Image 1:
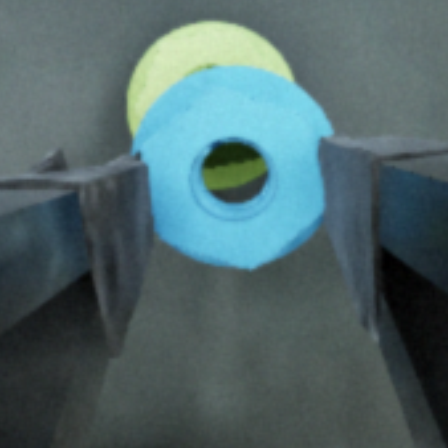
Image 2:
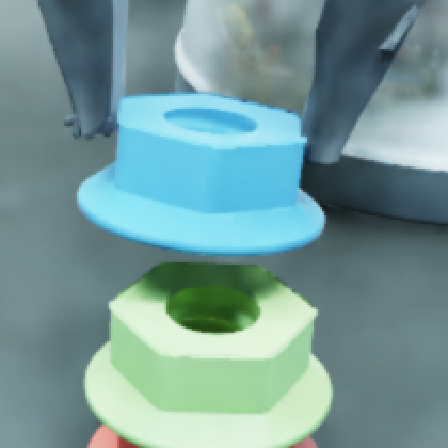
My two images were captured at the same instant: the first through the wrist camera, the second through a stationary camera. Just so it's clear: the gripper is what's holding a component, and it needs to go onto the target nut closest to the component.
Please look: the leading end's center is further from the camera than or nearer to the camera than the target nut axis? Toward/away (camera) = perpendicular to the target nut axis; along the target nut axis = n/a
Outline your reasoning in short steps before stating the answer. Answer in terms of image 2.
Leading end at [200, 213], target nut at [213, 307]
Gap along the axis ≈ 7.5 mm
Pushed straight on, it lands at [198, 261]
Its miss has a component of 45.0 px further from the camera
Scale that way ≈ 3.52 px/mm
Offset = 45.0 / 3.52 = 12.8 mm
Answer: Further
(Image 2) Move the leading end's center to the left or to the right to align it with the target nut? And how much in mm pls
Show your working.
Leading end at [200, 213], target nut at [213, 307]
Gap along the axis ≈ 7.5 mm
Pushed straight on, it lands at [198, 261]
Its miss has a component of 17.7 px to the left
Scale that way ≈ 7.28 px/mm
Offset = 17.7 / 7.28 = 2.4 mm
Answer: 2.4 mm right
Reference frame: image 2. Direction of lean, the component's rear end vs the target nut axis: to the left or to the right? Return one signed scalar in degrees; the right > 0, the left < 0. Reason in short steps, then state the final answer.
Leading end at [200, 213]
10 mm back along its center line: [208, 142]
If it were straight, that would be at [204, 145]
The difference has a component of 3.8 px to the right
At about 7.44 px/mm, that's 3.8 / 7.44 = 0.5 mm
Its rear end leans asin(0.5 / 10) = 3° that way, so its leading end points to the left
Answer: 3
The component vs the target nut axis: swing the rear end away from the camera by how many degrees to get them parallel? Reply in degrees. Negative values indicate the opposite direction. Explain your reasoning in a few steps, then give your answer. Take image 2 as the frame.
If it were straight, the component would be seen about 64° from end-on
It's seen about 71° from end-on
Its rear end leans 71 - 64 = 7° further from the camera, so its leading end points nearer to the camera
Answer: -7
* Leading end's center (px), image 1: [234, 167]
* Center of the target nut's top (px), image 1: [211, 98]
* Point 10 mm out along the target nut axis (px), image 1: [210, 92]
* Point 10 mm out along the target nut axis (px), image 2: [217, 239]
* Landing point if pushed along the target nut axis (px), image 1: [234, 167]
